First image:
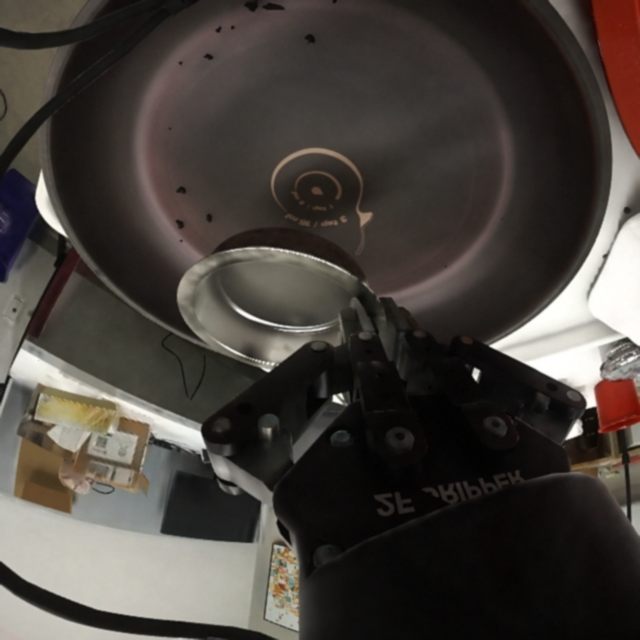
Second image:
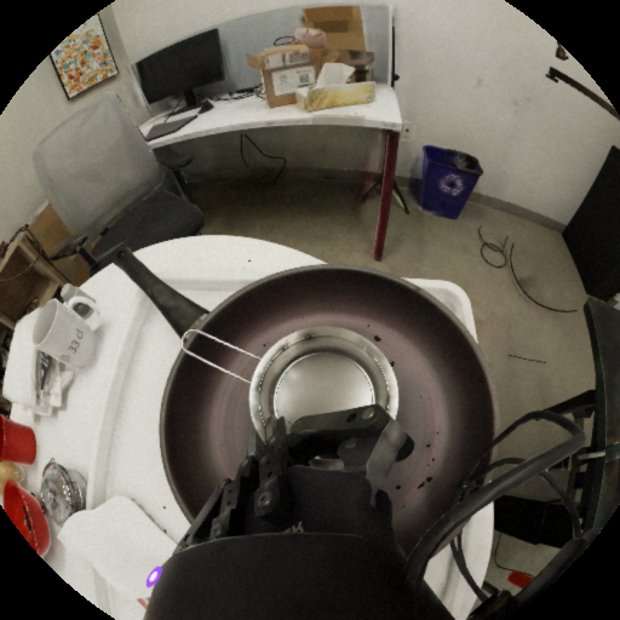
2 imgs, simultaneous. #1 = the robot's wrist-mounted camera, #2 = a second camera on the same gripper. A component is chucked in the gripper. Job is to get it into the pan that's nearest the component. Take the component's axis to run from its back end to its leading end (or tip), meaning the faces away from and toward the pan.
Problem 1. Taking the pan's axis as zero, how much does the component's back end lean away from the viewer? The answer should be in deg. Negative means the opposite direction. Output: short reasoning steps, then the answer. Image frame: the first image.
If it were straight, the component would be seen about 54° from end-on
It's seen about 51° from end-on
Its back end leans 54 - 51 = 3° toward the viewer, so its leading end points away from the viewer
So: -3
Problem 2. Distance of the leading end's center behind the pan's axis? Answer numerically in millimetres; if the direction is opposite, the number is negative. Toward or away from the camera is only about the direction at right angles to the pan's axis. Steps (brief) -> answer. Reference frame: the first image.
Leading end at (286, 286), pan at (304, 256)
Gap along the axis ≈ 11.0 mm
Pushed straight in, it lands at (289, 270)
Its miss has a component of 16.2 px away from the viewer
Scale that way ≈ 1.23 px/mm
Offset = 16.2 / 1.23 = 13.2 mm
So: 13.2
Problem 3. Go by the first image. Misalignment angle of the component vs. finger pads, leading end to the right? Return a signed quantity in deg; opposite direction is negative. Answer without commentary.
8
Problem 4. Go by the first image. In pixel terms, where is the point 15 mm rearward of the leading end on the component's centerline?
(281, 309)
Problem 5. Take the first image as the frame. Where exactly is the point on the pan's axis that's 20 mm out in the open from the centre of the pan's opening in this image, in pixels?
(299, 287)
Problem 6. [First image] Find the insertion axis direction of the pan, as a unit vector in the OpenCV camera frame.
[0.10, -0.85, 0.52]
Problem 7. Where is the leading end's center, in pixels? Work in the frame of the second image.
(324, 400)
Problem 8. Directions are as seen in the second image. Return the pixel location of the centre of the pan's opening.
(327, 420)
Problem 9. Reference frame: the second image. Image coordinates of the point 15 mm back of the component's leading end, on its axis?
(323, 397)
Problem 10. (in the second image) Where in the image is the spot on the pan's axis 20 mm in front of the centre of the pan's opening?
(326, 418)
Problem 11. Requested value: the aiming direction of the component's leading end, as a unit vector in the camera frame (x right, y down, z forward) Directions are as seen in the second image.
[0.06, 0.46, 0.89]
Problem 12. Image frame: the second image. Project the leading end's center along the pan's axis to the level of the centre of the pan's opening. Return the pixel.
(324, 402)
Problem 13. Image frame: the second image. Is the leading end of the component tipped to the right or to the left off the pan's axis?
left
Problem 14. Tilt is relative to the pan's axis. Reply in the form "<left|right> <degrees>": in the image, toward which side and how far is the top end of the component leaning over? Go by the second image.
right 2
